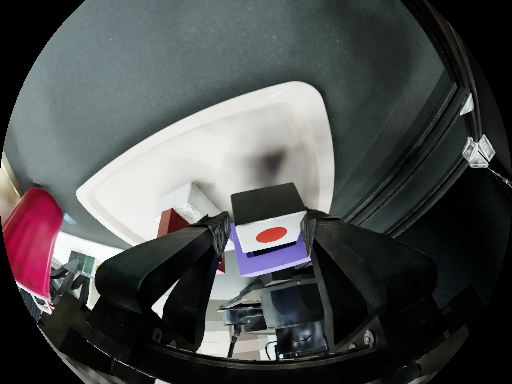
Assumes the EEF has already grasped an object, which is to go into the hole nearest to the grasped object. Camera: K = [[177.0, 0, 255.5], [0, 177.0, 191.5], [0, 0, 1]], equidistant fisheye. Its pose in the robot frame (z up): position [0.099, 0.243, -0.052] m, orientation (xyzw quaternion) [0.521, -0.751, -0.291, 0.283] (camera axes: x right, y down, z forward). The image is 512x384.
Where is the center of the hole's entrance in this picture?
[268, 238]

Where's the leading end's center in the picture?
[267, 234]

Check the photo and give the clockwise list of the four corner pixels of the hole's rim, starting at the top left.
[241, 232], [288, 217], [296, 244], [247, 258]

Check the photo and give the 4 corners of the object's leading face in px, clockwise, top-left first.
[238, 227], [288, 216], [297, 240], [243, 253]

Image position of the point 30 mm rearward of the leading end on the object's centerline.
[266, 209]

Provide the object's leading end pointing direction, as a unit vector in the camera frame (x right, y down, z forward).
[0.07, 0.65, 0.76]

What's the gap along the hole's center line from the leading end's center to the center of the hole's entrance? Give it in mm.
Hard to tell from this far: roughly 5 to 19 mm. A closer look would help.

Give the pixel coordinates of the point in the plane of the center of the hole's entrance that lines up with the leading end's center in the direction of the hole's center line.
[270, 238]

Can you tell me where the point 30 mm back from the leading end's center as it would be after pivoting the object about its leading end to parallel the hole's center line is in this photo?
[255, 221]

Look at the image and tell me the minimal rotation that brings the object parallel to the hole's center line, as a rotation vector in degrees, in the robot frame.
[-3, -11, 13]

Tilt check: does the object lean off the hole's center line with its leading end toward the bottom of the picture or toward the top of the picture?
Down

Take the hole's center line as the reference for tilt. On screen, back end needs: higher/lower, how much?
Lower, 13°

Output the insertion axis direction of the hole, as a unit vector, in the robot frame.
[-0.98, 0.00, -0.21]

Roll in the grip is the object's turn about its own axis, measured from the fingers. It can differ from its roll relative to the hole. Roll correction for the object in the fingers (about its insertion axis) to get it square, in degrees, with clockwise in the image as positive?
13°

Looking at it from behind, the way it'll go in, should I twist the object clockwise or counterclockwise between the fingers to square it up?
clockwise

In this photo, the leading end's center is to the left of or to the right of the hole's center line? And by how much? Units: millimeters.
Right, 1.9 mm

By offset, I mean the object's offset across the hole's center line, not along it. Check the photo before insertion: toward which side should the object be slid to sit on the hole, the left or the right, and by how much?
The left, 1.9 mm

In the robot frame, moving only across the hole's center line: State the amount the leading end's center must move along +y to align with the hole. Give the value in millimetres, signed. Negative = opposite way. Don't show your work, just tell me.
+1.9

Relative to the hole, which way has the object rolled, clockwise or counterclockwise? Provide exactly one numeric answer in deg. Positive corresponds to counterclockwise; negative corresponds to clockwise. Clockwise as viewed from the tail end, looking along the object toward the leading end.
+1

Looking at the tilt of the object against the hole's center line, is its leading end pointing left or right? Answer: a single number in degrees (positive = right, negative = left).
-11
